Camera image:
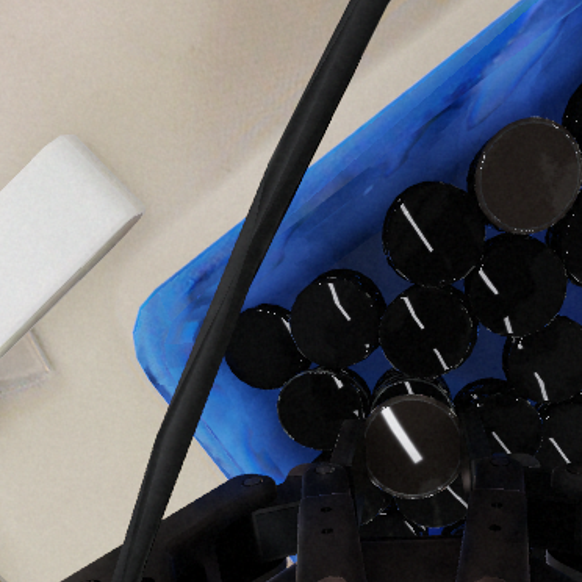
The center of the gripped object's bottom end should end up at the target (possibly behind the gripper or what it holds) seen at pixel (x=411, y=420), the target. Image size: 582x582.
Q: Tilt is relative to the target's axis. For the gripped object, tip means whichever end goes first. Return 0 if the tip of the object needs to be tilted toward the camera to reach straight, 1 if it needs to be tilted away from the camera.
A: 0
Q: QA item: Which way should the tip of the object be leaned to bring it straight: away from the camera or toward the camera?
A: The tip should be leaned 10° toward the camera.
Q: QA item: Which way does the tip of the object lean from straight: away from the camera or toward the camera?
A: The tip leans 10° away from the camera.
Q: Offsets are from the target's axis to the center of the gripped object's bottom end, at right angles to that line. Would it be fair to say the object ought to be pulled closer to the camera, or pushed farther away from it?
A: pushed
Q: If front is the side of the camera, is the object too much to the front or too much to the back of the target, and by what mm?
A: Too much to the front, 5.6 mm.
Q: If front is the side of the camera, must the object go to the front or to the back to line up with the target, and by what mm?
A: To the back, 5.6 mm.
